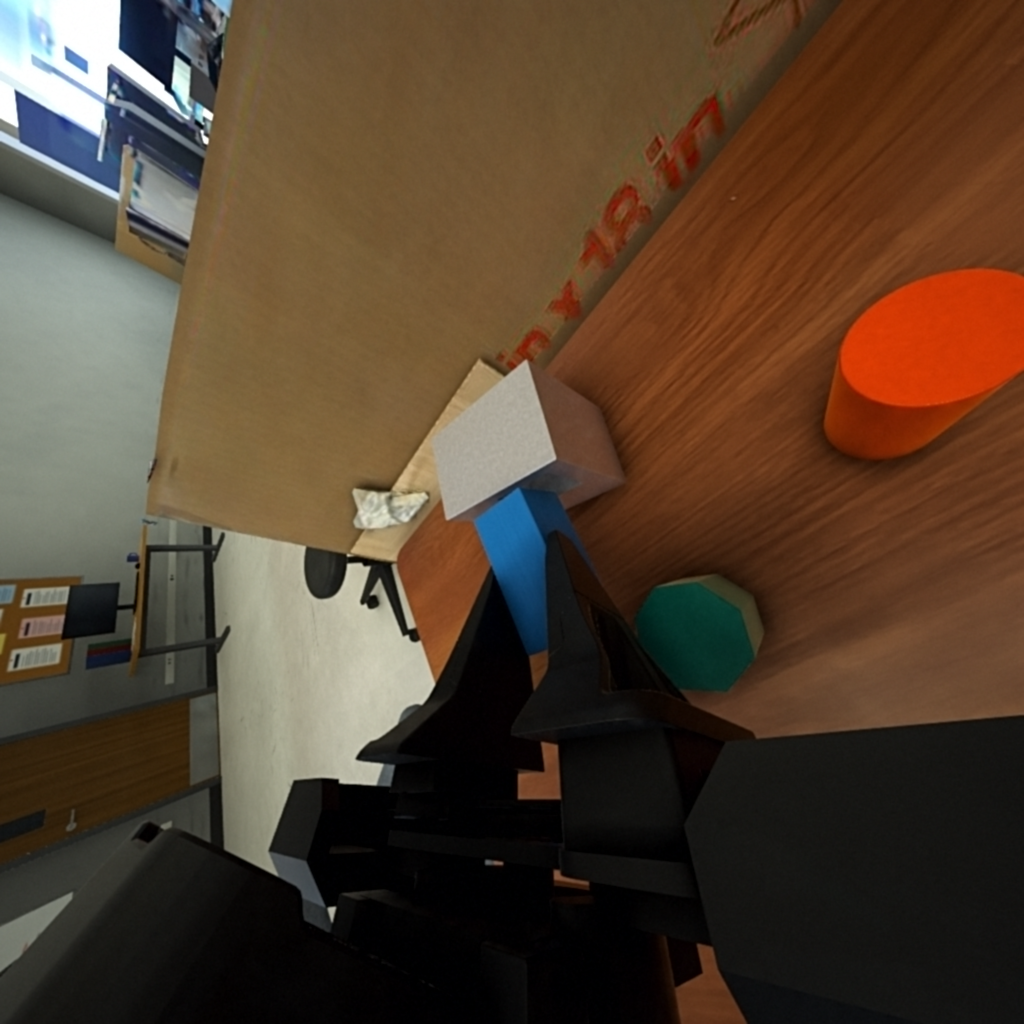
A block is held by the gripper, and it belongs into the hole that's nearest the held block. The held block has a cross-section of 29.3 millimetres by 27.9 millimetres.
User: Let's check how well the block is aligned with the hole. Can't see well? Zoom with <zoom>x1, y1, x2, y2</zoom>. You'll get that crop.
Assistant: <zoom>360, 380, 650, 670</zoom>
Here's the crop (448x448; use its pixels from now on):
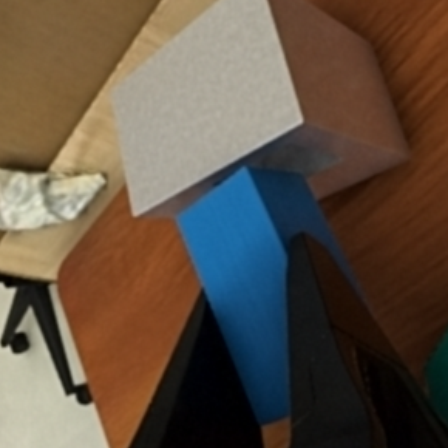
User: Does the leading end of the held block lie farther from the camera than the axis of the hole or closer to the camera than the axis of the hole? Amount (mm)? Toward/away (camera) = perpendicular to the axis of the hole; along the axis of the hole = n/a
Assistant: 5.6 mm closer
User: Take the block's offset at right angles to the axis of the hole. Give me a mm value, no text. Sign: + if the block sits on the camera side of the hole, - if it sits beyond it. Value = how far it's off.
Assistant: 5.6
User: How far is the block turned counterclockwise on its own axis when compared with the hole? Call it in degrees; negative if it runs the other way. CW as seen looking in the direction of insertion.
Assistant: -2
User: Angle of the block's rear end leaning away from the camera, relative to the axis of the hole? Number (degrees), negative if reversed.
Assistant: -1
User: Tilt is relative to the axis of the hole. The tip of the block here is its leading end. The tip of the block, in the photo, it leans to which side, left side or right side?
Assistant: left
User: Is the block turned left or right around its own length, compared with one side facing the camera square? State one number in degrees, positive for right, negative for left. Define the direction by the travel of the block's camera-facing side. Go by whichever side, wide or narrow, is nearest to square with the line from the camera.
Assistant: -32
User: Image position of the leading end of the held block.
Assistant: [239, 193]
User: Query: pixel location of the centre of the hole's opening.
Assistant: [279, 172]
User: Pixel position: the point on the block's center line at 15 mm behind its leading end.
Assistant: [260, 239]
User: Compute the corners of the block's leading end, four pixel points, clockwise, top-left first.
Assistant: [174, 216], [244, 164], [302, 170], [236, 215]
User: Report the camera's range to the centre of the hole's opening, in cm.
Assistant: 15.7 cm
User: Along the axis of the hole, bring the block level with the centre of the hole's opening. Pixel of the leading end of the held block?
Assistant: [236, 177]
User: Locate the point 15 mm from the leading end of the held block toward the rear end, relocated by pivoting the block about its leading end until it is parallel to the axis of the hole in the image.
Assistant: [252, 242]
